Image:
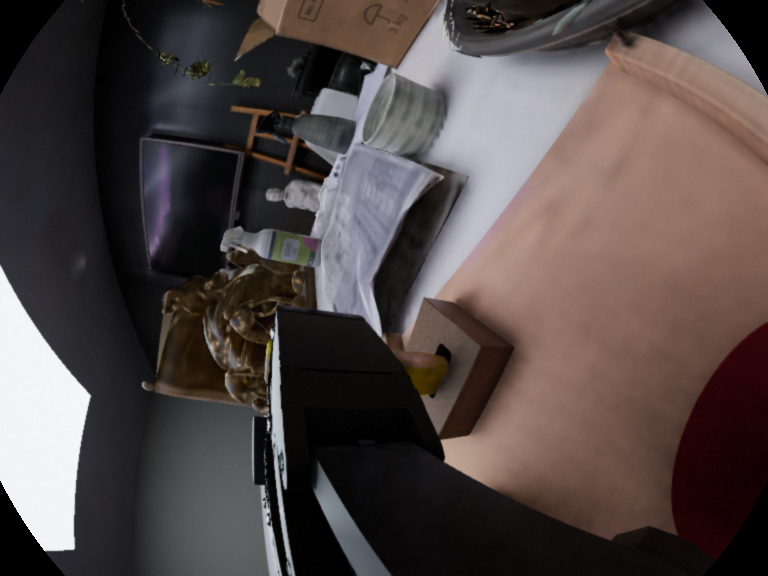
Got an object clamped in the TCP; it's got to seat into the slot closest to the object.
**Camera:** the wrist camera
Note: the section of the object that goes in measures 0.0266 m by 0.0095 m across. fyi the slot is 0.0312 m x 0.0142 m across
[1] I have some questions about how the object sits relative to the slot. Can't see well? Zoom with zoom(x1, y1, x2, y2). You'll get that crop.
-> zoom(370, 310, 480, 420)
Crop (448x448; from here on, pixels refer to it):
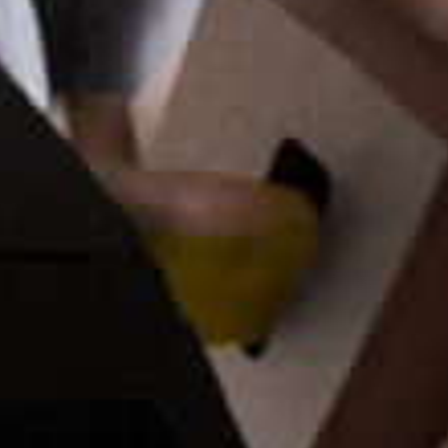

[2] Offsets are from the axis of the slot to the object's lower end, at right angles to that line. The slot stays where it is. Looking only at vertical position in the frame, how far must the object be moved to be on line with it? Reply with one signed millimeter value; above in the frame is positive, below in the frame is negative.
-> +2 mm

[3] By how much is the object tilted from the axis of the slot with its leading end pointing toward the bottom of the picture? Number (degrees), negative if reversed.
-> 0

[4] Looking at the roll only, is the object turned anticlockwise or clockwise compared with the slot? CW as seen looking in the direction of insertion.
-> Clockwise

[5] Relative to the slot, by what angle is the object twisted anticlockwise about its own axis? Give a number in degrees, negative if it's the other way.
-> -7

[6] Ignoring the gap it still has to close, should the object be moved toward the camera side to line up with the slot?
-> No

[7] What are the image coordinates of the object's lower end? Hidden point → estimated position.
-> (286, 266)

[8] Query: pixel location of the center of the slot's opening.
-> (271, 249)

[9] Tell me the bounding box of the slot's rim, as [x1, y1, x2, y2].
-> [212, 127, 337, 368]

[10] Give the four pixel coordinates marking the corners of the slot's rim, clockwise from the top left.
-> (285, 127), (337, 180), (255, 368), (212, 309)

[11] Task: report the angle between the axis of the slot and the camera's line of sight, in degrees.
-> 55

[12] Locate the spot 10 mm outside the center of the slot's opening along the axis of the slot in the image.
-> (210, 248)

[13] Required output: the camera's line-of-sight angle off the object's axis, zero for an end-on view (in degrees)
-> 57

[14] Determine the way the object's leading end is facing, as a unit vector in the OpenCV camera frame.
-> [0.93, 0.13, 0.35]

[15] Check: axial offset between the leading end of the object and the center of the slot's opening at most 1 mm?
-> Yes

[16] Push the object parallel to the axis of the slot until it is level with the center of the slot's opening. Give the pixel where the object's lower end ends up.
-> (290, 266)

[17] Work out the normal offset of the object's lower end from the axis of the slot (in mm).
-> 5
